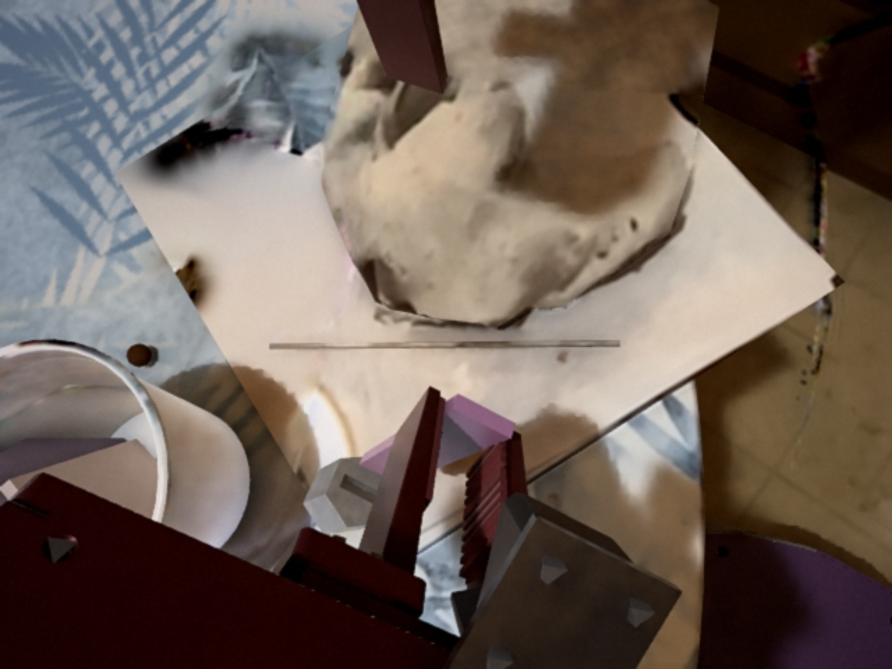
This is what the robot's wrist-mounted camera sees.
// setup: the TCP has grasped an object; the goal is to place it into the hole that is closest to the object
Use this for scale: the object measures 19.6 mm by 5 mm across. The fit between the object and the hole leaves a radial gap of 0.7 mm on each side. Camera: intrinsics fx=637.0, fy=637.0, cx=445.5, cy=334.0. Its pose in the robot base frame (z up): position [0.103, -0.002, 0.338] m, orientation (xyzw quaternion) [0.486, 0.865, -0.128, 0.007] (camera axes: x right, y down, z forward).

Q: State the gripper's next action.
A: Swing the object's tail end 5 degrees away from the camera, pivoting on its leading end. Shift the object 5 mm down in the image and 4 mm towards the camera. Then guide it straight in.

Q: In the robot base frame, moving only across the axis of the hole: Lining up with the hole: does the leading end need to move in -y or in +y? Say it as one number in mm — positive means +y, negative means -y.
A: 3

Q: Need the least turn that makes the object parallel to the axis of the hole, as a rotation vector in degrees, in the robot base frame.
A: [-4, -4, 0]

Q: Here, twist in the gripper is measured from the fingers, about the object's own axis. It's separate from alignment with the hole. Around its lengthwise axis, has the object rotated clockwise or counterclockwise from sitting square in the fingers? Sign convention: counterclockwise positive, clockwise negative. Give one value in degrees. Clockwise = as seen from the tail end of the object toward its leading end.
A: 1

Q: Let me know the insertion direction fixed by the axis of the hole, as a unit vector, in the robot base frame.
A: [0.43, -0.41, -0.81]

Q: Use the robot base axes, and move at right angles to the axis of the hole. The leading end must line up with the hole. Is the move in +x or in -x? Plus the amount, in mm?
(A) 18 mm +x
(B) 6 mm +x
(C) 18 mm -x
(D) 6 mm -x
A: B

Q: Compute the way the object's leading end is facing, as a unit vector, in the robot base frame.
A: [0.38, -0.35, -0.86]
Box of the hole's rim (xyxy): [339, 473, 385, 507]
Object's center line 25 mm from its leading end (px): [400, 459]
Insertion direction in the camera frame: [-0.46, 0.34, 0.82]
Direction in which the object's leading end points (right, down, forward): [-0.38, 0.33, 0.87]
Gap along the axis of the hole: 20 mm
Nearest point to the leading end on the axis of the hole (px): [379, 484]
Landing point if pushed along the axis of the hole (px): [365, 476]
